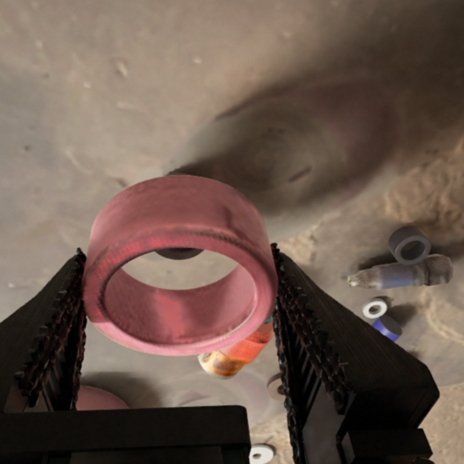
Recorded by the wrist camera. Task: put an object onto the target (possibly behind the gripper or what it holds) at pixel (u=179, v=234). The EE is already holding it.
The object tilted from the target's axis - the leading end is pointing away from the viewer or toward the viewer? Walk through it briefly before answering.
If it were straight, the object would be seen about 36° from end-on
It's seen about 44° from end-on
Its back end leans 44 - 36 = 8° away from the viewer, so its leading end points toward the viewer
So: toward

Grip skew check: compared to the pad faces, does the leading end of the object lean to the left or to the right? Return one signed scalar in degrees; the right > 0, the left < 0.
0

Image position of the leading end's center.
(179, 245)

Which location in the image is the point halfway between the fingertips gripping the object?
(180, 261)

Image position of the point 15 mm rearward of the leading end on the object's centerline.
(180, 273)

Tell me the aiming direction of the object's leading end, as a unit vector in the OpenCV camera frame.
[-0.06, -0.68, 0.73]

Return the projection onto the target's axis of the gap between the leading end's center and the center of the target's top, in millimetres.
7.7

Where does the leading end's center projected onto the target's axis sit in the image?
(179, 245)

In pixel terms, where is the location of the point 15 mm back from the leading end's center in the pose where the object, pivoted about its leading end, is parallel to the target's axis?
(180, 268)

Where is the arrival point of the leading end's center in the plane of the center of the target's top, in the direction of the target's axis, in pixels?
(179, 234)
